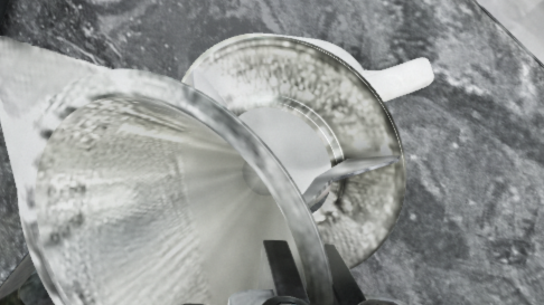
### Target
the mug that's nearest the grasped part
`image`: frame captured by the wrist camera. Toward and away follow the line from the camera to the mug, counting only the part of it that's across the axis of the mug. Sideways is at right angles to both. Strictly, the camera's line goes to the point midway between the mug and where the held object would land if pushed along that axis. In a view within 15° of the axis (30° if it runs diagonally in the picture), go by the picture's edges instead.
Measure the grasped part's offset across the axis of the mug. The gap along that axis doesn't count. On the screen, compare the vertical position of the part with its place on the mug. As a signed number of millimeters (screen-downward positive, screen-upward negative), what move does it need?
-16.5 mm
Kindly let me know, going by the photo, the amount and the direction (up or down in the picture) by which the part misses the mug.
Down, 16.5 mm
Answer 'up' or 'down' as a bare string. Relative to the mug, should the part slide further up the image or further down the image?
up
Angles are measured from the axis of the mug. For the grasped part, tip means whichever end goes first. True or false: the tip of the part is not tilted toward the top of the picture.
False
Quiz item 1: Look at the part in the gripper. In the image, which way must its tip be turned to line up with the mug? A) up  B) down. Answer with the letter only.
B
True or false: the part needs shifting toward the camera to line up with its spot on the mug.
False
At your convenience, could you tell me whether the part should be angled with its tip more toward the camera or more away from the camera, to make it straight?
Away
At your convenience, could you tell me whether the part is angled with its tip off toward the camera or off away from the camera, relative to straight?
Toward
